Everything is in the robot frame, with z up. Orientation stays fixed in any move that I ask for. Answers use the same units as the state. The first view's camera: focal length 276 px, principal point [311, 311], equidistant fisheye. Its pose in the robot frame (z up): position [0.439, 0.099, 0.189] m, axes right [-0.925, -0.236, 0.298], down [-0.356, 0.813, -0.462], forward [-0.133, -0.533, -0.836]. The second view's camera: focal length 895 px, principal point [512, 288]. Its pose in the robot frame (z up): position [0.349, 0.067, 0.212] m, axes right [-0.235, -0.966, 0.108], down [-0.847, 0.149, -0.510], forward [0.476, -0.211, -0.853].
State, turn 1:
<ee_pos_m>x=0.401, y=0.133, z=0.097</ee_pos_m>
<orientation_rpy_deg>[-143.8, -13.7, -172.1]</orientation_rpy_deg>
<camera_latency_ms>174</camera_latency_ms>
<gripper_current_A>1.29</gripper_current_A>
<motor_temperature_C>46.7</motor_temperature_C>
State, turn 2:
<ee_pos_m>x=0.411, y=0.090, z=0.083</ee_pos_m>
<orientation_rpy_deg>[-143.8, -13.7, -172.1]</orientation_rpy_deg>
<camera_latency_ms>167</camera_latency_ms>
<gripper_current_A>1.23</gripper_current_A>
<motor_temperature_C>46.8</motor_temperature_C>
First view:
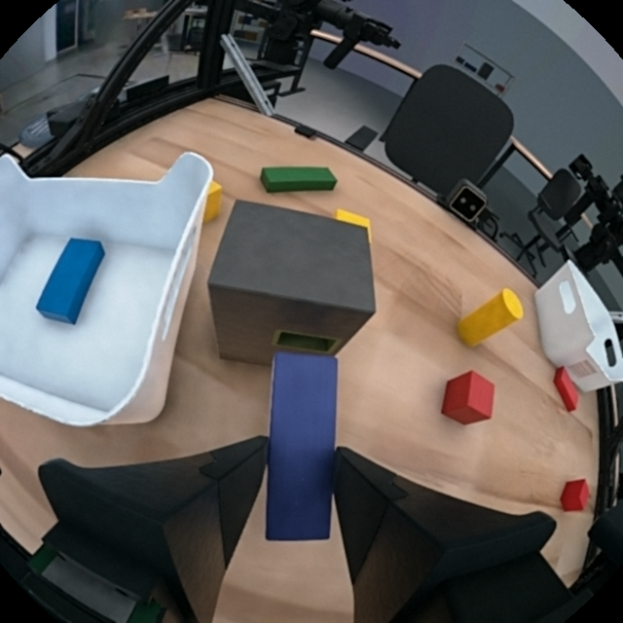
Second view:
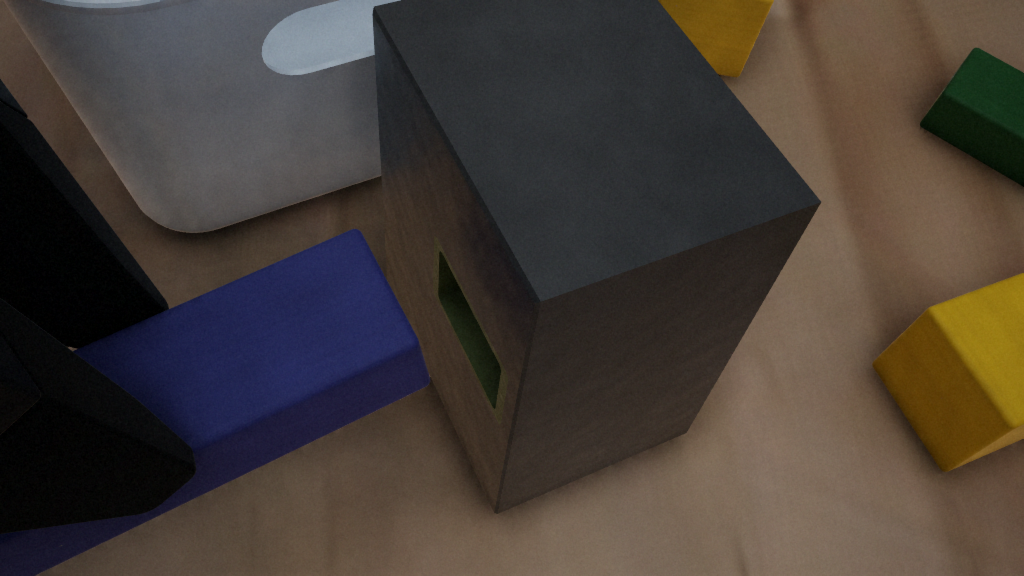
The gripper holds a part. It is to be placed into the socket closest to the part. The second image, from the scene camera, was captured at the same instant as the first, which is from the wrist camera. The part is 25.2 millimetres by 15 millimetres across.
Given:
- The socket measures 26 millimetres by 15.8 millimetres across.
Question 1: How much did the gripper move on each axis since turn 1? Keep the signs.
x=0.010, y=-0.043, z=-0.014

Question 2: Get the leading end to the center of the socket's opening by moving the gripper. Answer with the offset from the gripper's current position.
x=-0.001, y=-0.013, z=-0.012
